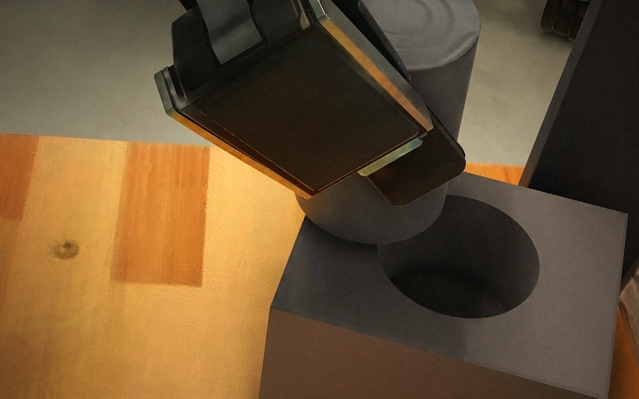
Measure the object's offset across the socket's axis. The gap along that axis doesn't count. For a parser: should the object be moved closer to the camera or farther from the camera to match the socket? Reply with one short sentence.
It should be moved closer to the camera.

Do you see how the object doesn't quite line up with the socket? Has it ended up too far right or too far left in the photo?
It's ended up too far left.

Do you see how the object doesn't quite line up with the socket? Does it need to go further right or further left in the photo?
It needs to go further right.

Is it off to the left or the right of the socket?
left

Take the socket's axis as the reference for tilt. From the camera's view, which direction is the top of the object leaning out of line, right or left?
Left

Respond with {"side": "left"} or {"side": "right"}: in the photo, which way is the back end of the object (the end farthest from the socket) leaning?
{"side": "left"}
